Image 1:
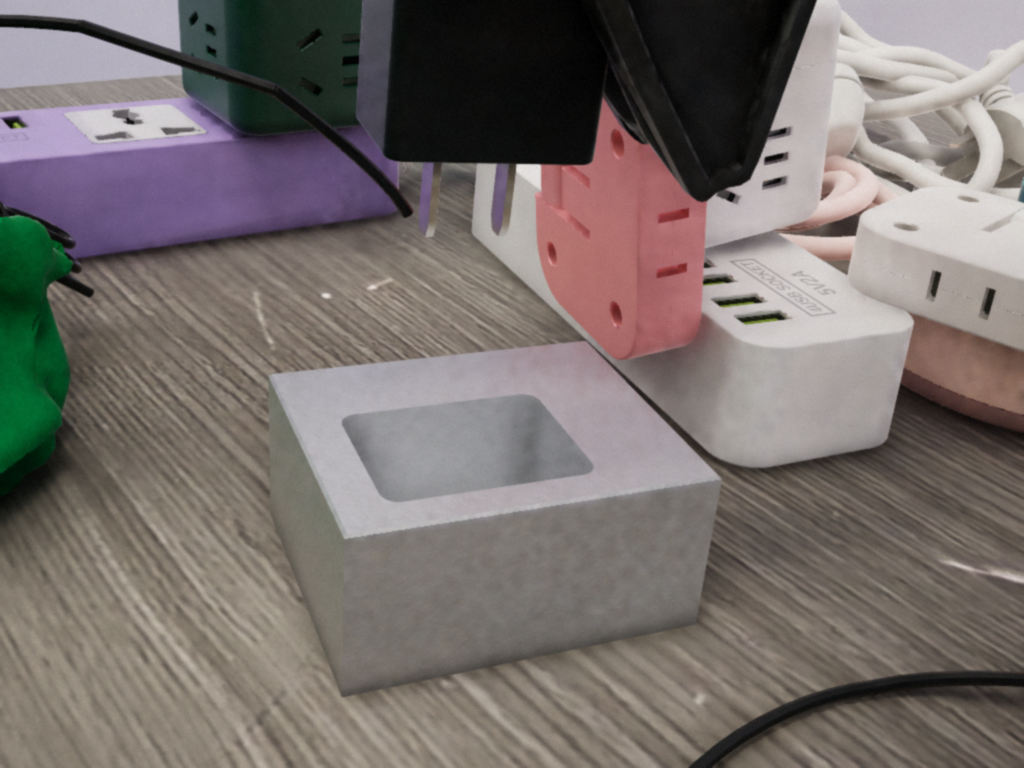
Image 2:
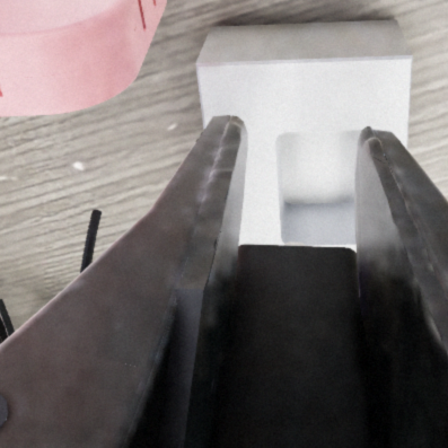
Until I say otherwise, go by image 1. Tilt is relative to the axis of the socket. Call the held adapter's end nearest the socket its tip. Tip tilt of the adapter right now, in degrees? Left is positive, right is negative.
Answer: +2°

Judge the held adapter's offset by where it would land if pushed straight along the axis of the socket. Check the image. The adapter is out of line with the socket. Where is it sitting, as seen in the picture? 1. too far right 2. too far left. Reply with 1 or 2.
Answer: 2

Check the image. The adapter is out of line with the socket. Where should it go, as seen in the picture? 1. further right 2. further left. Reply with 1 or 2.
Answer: 1

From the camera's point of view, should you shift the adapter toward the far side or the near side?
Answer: The near side

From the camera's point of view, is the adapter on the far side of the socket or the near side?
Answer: The far side

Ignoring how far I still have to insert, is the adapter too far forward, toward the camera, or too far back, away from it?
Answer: It's too far back.

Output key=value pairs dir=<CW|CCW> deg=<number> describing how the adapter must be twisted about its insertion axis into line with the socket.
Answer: dir=CCW deg=4
